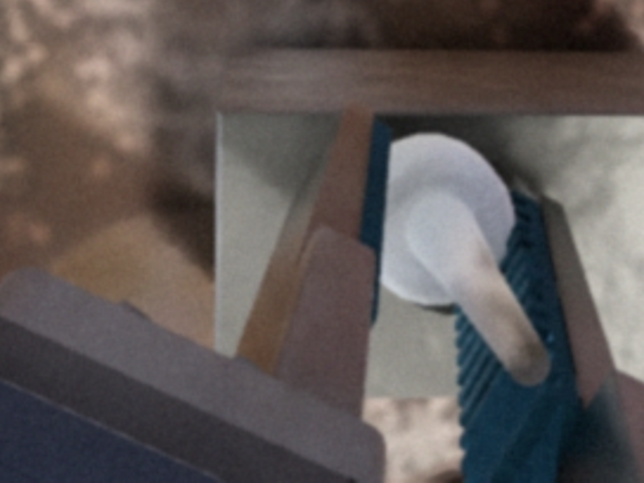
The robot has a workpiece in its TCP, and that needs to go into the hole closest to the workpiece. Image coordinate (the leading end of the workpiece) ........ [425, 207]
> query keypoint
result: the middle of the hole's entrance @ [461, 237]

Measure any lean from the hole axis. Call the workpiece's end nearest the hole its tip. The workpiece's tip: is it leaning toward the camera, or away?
away

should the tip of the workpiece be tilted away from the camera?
no

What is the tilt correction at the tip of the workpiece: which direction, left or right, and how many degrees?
Right, 5°

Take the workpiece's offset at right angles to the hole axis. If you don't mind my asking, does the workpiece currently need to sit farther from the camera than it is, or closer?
farther

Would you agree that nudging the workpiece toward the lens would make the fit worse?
Yes
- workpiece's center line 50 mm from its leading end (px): [486, 299]
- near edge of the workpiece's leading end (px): [407, 135]
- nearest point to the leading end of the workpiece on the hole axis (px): [463, 244]
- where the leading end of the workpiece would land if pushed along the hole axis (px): [424, 200]
